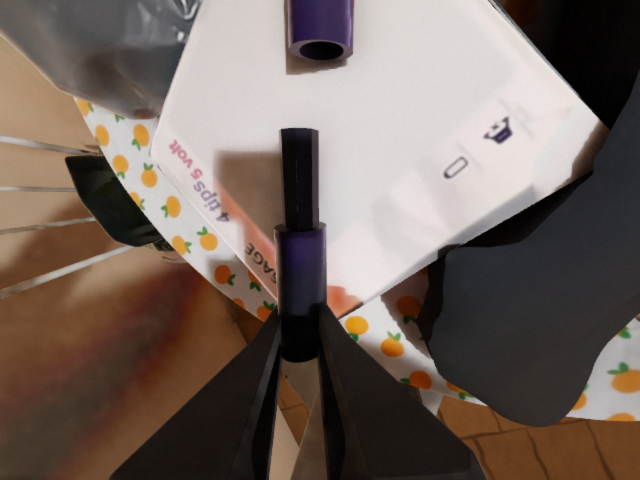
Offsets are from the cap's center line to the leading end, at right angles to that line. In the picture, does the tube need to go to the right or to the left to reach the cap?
It needs to go to the right.
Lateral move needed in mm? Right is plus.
8.0 mm
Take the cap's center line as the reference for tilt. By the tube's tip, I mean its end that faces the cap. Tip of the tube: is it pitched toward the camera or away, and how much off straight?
Away, 2°
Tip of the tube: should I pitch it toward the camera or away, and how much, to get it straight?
Toward, 2°
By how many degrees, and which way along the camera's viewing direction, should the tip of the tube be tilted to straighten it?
2° toward the camera
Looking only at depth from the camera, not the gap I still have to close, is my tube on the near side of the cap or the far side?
It's on the near side.
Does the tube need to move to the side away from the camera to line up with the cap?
Yes
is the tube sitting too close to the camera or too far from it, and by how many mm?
too close to the camera, 4.6 mm
